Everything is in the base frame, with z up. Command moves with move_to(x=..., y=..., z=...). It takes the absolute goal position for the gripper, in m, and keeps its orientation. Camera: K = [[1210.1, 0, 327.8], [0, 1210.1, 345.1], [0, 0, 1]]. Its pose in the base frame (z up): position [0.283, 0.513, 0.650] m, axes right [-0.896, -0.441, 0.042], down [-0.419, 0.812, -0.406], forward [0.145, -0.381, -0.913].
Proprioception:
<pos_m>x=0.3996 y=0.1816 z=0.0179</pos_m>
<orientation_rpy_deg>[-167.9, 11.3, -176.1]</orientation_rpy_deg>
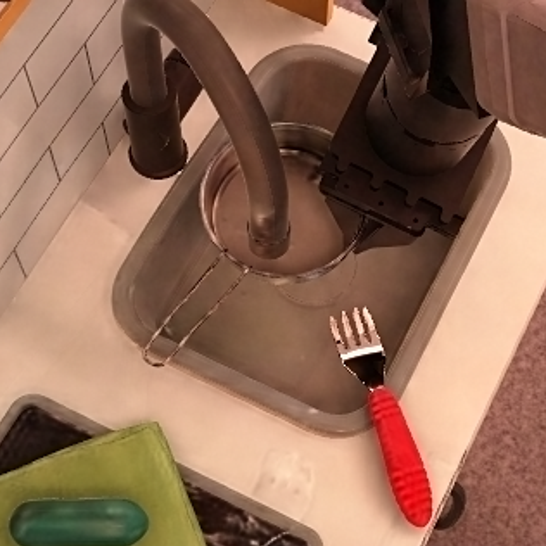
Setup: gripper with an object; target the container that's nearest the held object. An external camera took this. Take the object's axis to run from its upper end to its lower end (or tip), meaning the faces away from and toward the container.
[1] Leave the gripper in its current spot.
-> move_to(x=0.3996, y=0.1816, z=0.0179)

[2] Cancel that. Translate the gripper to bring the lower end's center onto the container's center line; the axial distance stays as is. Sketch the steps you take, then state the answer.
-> Now at x=0.3996 y=0.1816 z=0.0179
Move by x=-0.0185 y=-0.0087 z=0.0000
x: 0.3996 - 0.0185 = 0.3811
y: 0.1816 - 0.0087 = 0.1729
z: 0.0179 + 0.0000 = 0.0179
Answer: move_to(x=0.3811, y=0.1729, z=0.0179)

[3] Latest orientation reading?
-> [-167.9, 11.3, -176.1]
